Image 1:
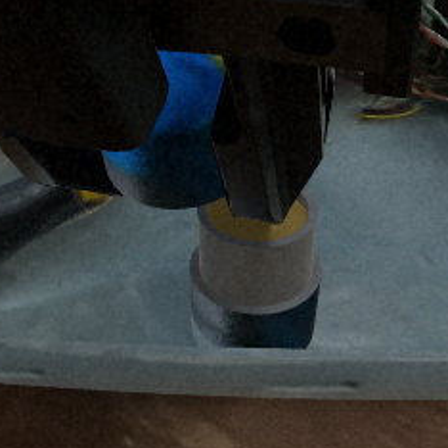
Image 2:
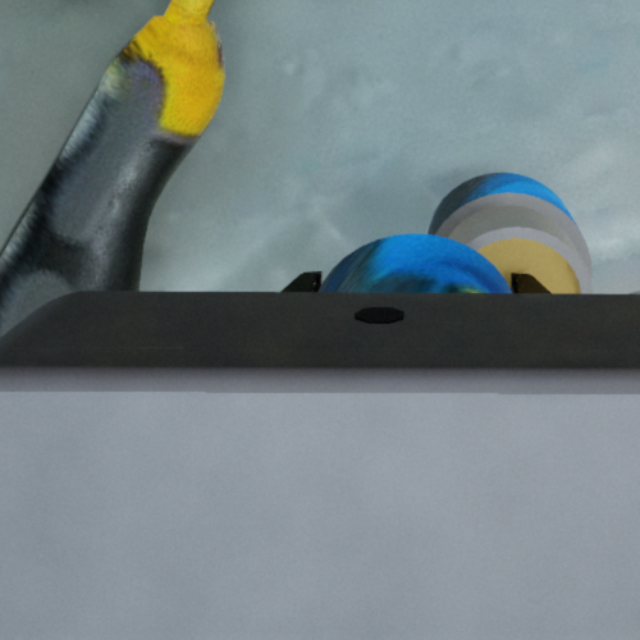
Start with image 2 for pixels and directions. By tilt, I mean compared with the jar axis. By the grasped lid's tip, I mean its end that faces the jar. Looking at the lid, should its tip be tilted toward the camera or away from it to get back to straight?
away
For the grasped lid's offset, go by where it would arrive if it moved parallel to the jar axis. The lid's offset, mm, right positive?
-17 mm
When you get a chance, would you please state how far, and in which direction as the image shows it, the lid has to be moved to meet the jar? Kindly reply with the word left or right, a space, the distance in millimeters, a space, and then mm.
right 17 mm
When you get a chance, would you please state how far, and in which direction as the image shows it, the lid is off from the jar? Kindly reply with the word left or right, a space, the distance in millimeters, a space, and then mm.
left 17 mm
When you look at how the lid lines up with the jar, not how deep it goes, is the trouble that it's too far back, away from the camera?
No
